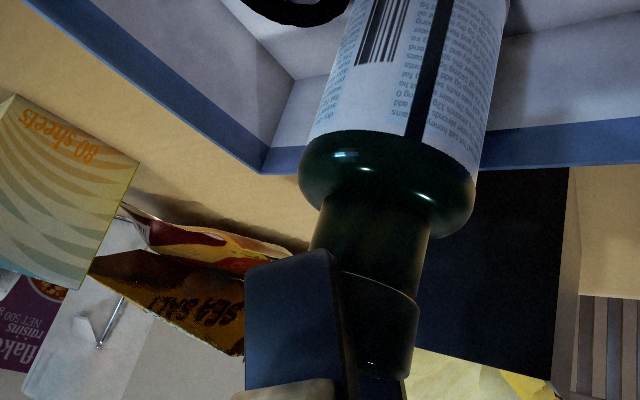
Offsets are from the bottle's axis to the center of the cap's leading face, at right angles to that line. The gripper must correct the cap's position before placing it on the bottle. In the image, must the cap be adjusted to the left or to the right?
To the right
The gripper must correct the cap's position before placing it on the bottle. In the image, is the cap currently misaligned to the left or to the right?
To the left
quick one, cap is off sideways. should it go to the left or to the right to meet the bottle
to the right
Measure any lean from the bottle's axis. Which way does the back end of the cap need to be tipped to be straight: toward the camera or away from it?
The back end needs to be tipped away from the camera.
